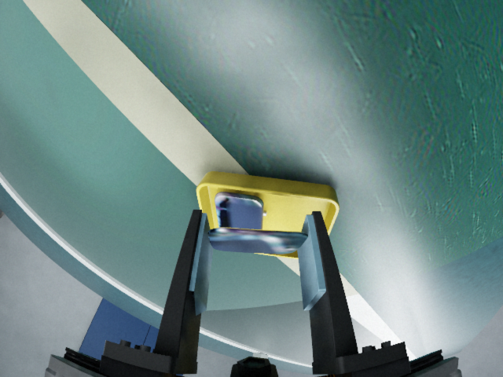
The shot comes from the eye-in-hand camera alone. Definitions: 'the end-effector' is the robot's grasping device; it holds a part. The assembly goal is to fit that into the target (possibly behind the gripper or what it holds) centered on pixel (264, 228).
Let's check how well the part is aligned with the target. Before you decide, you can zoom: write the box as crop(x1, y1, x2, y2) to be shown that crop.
crop(120, 0, 420, 300)
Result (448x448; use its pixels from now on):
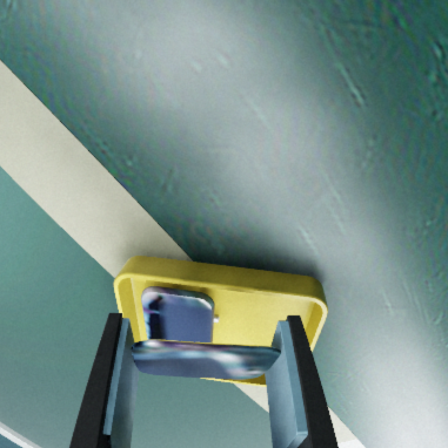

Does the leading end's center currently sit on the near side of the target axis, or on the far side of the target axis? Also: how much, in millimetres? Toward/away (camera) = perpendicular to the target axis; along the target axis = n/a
32.5 mm to the near side

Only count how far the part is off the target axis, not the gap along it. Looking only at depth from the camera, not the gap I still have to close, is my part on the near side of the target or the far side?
It's on the near side.

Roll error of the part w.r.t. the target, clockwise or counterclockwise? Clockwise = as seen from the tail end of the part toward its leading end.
Clockwise

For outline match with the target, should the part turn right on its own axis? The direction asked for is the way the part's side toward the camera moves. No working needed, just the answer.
No
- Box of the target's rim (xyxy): [115, 275, 327, 388]

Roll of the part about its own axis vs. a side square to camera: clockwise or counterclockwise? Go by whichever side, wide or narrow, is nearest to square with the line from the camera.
Clockwise
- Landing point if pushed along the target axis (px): (218, 289)
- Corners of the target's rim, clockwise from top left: (115, 275), (327, 302), (292, 388), (134, 365)

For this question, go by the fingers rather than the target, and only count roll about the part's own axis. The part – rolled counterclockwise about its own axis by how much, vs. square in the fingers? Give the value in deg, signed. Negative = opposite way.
-6
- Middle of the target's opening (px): (215, 340)

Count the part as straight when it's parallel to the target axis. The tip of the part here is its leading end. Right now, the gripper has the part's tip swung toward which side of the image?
Left

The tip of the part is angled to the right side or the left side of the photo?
It is angled to the left side.

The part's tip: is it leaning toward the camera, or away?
toward

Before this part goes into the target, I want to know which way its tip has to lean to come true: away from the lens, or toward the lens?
Away from the lens
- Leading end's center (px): (204, 359)
